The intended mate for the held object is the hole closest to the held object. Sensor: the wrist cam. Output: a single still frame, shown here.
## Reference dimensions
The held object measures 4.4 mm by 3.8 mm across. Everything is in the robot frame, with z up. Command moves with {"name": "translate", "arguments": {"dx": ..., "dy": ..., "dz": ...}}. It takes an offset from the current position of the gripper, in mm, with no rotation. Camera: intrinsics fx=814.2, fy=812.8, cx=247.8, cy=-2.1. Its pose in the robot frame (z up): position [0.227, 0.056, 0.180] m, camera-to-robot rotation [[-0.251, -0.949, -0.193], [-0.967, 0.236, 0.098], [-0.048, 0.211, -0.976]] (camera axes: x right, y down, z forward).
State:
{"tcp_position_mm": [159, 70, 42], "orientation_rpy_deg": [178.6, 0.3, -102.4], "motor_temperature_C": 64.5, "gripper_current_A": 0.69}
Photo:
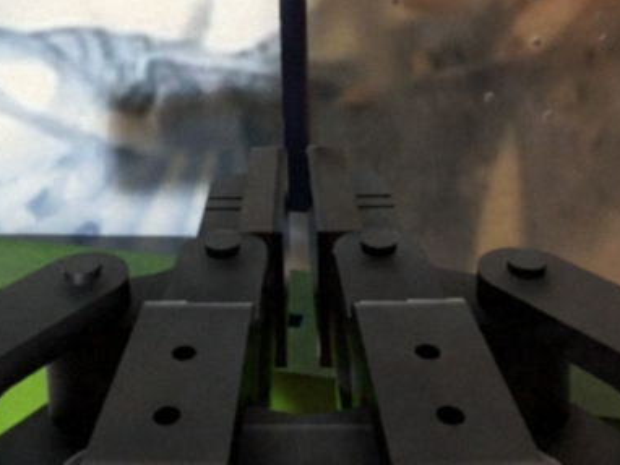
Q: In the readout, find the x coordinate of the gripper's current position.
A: 159 mm
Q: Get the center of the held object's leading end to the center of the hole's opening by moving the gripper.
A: {"name": "translate", "arguments": {"dx": -24, "dy": 8, "dz": -3}}
